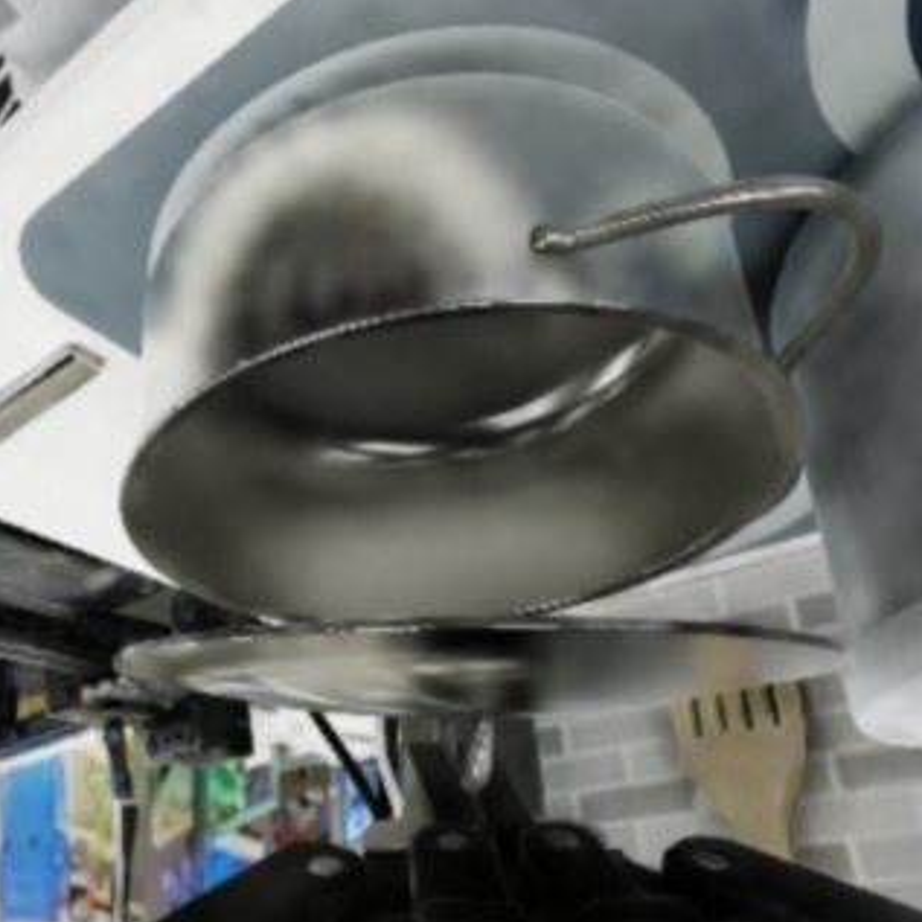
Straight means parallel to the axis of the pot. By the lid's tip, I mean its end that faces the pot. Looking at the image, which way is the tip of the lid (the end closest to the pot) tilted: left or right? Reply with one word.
right
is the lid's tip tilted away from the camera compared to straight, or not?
no
